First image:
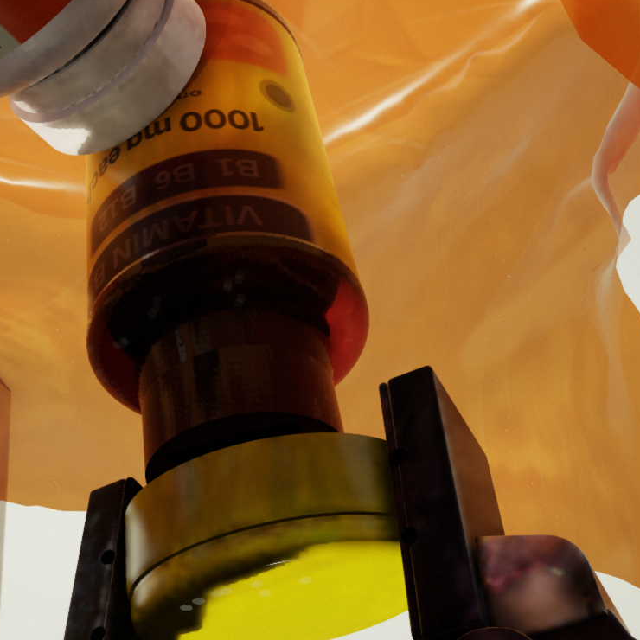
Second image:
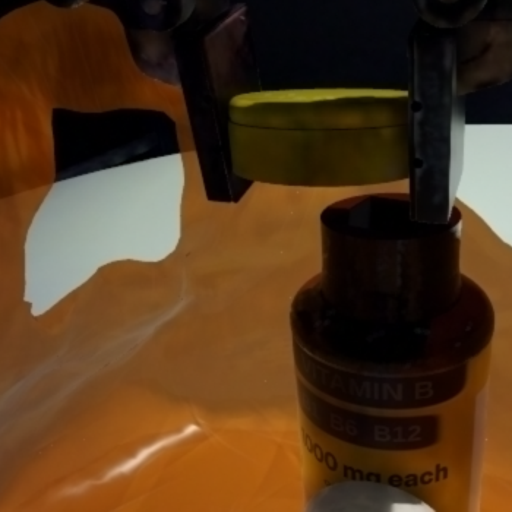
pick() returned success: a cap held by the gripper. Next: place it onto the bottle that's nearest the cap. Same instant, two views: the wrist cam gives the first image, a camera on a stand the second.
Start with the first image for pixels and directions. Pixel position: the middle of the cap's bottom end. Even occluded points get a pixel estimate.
[273, 501]
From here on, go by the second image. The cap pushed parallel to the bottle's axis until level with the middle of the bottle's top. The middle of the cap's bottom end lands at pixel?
[329, 232]
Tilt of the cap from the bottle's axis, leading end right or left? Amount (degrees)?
Left, 2°
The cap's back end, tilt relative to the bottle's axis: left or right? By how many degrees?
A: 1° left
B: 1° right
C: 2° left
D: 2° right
D
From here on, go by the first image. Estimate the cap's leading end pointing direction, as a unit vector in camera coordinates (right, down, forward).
[-0.17, -0.79, 0.58]
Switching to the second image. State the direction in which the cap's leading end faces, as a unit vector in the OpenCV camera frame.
[0.02, 0.95, 0.31]
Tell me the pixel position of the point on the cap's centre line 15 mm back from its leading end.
[327, 93]
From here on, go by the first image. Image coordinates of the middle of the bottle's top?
[247, 468]
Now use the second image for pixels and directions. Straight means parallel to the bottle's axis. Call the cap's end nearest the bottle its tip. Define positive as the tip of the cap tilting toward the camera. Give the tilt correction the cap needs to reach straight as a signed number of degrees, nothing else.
-5
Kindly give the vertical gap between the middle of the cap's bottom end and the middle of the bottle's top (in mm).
14.9 mm
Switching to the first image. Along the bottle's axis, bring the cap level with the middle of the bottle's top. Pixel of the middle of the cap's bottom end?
[259, 407]
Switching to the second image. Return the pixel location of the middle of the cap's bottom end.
[327, 166]
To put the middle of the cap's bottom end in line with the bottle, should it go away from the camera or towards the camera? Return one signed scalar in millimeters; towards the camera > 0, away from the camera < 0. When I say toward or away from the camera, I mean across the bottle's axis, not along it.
-11.2
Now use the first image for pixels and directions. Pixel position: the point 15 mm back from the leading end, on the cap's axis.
[293, 614]
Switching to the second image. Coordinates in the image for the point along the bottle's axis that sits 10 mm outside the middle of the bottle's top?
[390, 172]
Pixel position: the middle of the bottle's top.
[389, 213]
